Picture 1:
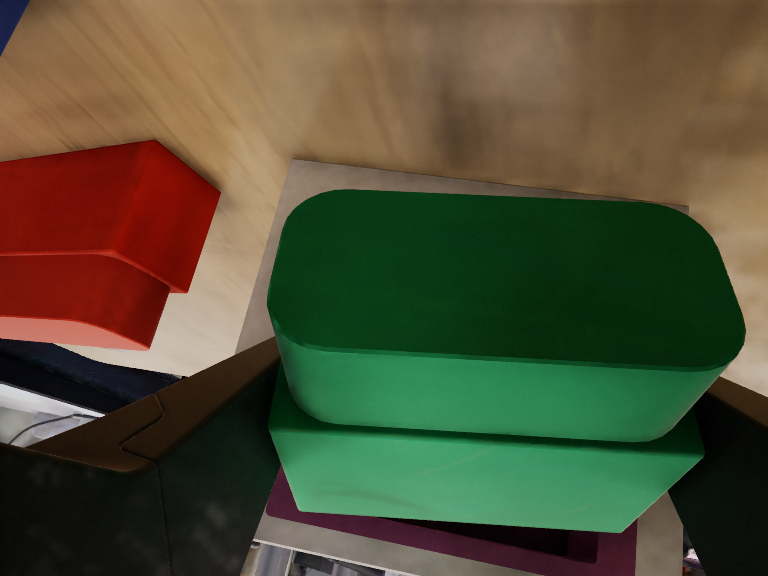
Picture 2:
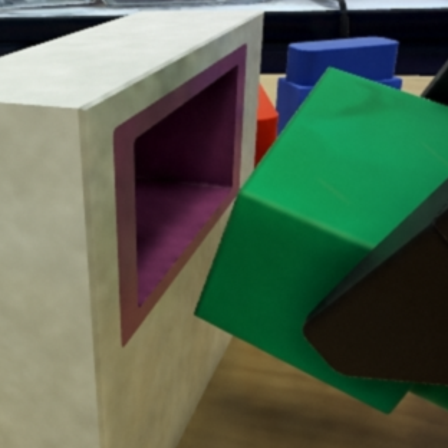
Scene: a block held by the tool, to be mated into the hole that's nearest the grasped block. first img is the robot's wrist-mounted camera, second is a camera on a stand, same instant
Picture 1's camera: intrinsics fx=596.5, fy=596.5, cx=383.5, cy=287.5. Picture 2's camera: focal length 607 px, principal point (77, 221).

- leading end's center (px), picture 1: (457, 445)
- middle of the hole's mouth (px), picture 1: (455, 454)
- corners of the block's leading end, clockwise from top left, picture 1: (318, 371), (599, 387), (624, 533), (296, 511)
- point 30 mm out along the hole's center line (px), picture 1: (458, 437)
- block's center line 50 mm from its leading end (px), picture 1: (490, 304)
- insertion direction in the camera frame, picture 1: [0.09, 0.37, 0.93]
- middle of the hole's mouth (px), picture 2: (194, 170)
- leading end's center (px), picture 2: (267, 179)
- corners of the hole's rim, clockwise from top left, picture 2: (133, 139), (238, 64), (232, 188), (138, 309)
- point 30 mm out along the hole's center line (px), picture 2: (336, 186)
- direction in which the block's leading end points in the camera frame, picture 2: [-0.84, -0.42, 0.34]
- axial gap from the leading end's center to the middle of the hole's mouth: 16 mm
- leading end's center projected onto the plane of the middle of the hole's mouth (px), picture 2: (194, 171)
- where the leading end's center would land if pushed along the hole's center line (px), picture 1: (455, 453)
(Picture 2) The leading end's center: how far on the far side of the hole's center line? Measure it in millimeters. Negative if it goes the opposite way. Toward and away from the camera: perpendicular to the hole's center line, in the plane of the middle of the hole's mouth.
0
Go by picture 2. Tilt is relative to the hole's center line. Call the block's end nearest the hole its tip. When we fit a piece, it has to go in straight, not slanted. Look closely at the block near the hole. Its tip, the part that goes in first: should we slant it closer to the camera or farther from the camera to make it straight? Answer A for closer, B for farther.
B
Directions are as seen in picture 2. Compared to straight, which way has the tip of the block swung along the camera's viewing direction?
Toward the camera
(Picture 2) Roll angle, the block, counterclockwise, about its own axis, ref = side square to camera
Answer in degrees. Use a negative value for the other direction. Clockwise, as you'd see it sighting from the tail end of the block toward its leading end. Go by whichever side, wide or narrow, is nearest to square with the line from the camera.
32
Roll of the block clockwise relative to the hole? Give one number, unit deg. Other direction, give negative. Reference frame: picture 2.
-8
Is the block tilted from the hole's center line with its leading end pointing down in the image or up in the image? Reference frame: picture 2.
up
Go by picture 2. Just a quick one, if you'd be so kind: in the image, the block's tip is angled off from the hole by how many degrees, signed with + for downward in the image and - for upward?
-16°
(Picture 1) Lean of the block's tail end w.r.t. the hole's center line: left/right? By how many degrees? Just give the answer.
right, 5°
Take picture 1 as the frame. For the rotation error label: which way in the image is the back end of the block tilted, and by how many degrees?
Right, 5°
